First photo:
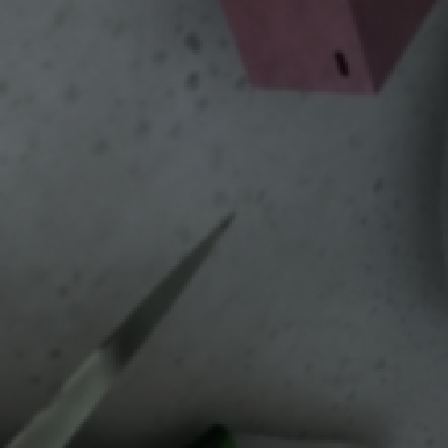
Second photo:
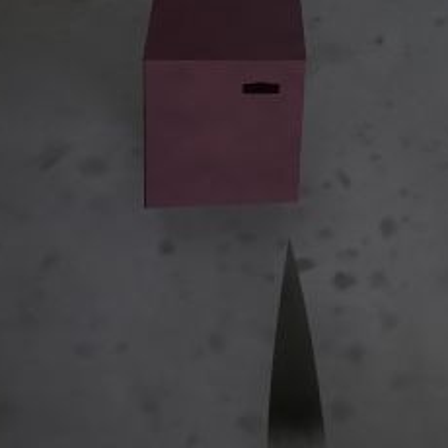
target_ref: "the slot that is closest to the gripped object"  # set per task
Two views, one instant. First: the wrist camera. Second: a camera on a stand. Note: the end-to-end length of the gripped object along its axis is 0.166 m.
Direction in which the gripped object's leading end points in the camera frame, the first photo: [0.56, -0.59, 0.58]
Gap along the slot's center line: 33 mm
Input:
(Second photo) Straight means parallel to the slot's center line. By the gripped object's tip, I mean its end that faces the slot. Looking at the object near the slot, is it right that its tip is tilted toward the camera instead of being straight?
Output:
Yes
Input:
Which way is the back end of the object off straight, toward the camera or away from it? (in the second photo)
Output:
Away from the camera, by 3°.
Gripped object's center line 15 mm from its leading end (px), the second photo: (292,327)
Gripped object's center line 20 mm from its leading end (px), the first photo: (156,306)
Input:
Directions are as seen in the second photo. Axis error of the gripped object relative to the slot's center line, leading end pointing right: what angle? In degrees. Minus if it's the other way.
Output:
1
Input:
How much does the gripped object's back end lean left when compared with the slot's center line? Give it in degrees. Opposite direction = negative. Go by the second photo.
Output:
1
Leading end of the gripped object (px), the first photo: (235,211)
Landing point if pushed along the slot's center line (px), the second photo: (282,106)
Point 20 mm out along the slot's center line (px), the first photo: (288,140)
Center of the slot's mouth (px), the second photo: (260,88)
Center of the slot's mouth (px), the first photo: (342,64)
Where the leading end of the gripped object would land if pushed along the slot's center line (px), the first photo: (330,78)
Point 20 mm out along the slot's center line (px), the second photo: (262,161)
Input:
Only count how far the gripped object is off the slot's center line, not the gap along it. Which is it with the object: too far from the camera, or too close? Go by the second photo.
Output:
Too far from the camera, 3 mm.
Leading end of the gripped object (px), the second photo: (289,241)
